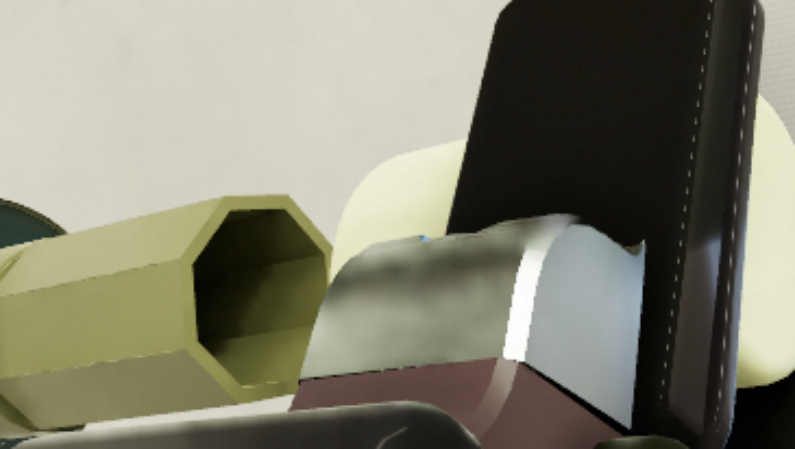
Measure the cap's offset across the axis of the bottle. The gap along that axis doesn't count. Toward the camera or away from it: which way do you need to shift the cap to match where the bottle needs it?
Toward

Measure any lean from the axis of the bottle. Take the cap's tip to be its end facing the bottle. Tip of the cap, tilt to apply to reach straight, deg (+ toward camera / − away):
-3°

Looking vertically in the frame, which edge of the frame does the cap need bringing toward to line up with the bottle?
The top edge
